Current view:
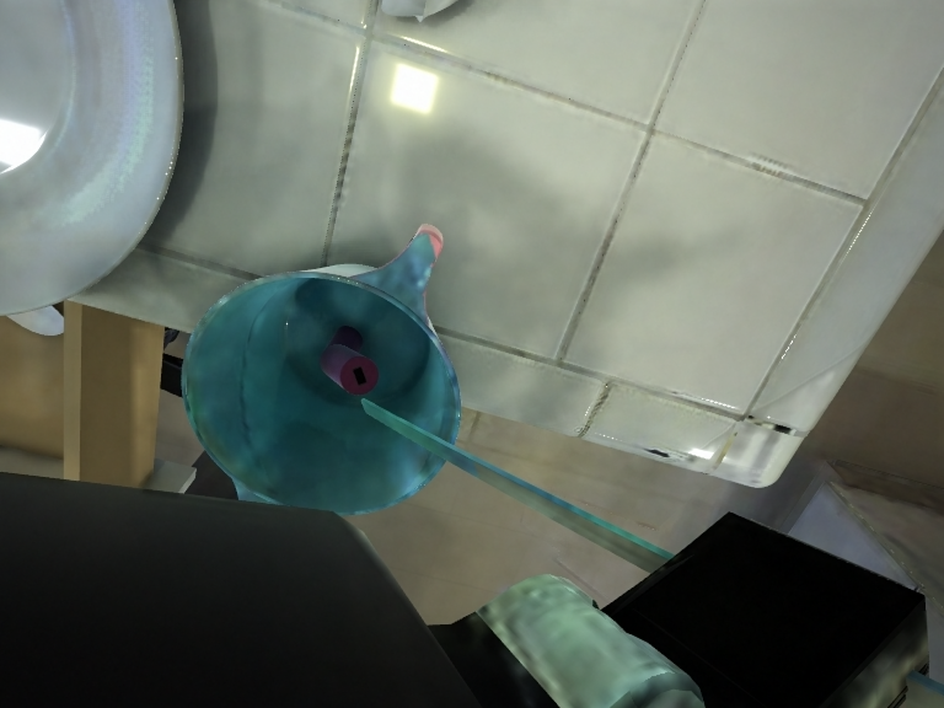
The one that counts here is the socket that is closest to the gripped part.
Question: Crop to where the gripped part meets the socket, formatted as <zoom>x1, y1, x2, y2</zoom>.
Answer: <zoom>270, 340, 400, 470</zoom>
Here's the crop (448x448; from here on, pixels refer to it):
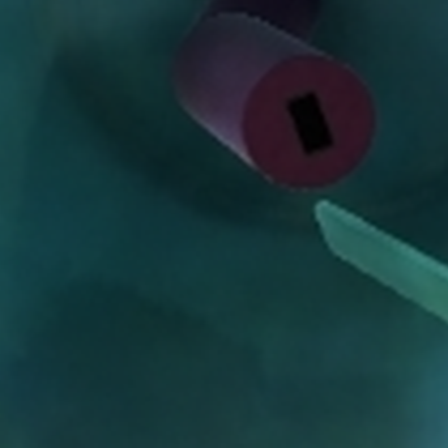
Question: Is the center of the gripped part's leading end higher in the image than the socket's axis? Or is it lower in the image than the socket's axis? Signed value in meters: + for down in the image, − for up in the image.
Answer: 0.0032
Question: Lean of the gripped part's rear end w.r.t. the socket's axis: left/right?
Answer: right
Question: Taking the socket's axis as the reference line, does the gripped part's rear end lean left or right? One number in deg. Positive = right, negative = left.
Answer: 6
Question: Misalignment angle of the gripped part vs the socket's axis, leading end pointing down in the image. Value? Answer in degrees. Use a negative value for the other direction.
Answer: 1
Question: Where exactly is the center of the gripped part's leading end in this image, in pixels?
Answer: [327, 225]
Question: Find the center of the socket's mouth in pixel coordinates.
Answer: [310, 123]
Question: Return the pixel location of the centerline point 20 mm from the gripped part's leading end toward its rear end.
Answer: [421, 273]
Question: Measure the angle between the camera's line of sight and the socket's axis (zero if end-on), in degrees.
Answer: 18°
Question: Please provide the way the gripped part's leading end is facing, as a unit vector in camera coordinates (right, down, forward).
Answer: [-0.53, -0.11, 0.84]
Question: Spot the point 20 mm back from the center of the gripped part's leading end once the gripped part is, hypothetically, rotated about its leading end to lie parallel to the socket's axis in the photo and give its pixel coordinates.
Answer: [396, 281]
